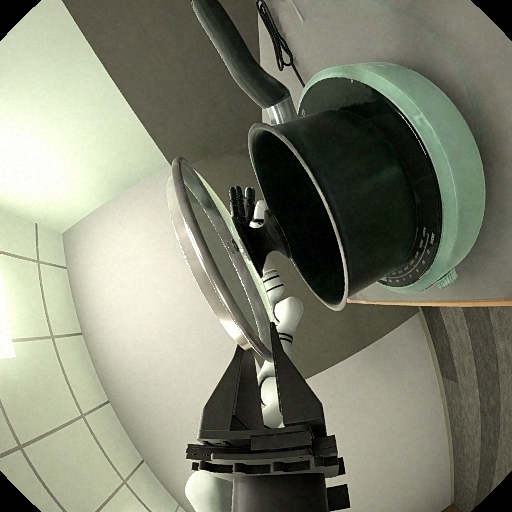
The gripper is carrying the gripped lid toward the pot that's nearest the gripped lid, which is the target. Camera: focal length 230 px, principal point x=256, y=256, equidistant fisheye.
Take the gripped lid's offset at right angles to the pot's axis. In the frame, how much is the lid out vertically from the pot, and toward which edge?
6 mm, toward the bottom edge

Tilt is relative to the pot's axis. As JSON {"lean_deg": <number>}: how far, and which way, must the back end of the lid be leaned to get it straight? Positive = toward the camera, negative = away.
{"lean_deg": 3}

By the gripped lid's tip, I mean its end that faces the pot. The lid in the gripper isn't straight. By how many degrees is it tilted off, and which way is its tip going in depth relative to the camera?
3°, tip toward the camera
